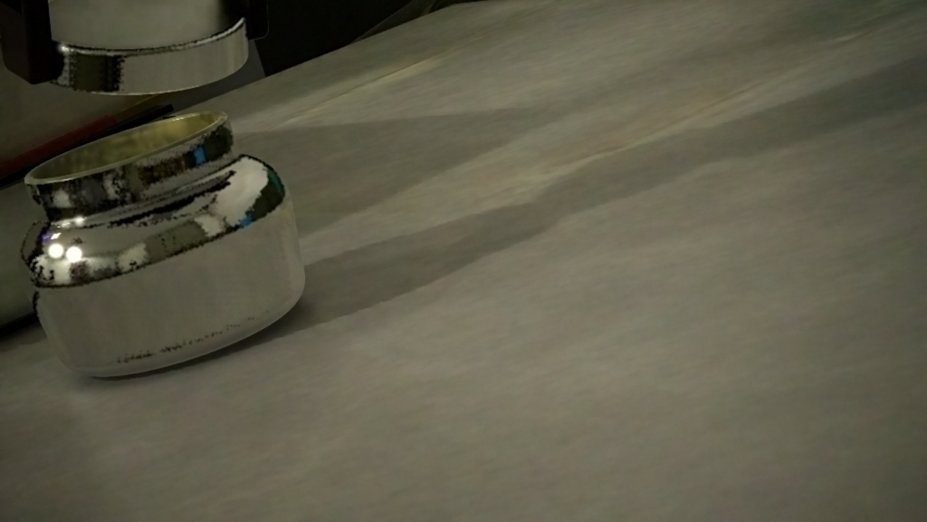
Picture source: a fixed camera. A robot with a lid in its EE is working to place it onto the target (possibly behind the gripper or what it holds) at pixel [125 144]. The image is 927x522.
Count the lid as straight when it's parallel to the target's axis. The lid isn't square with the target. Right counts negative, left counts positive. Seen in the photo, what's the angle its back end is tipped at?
-14°
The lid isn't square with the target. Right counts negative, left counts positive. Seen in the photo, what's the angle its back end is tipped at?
-14°
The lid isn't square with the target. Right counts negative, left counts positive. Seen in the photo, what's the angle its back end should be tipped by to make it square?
14°
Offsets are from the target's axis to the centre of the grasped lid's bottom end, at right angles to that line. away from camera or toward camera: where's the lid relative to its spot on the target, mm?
away from camera, 14.1 mm
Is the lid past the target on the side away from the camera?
Yes
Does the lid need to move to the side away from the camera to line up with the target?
No
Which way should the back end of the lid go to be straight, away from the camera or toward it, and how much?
Away from the camera, 14 degrees.
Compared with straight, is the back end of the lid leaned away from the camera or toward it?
Toward the camera
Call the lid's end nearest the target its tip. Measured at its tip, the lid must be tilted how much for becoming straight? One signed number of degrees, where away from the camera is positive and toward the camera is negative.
-14°
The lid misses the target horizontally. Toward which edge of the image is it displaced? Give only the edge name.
right
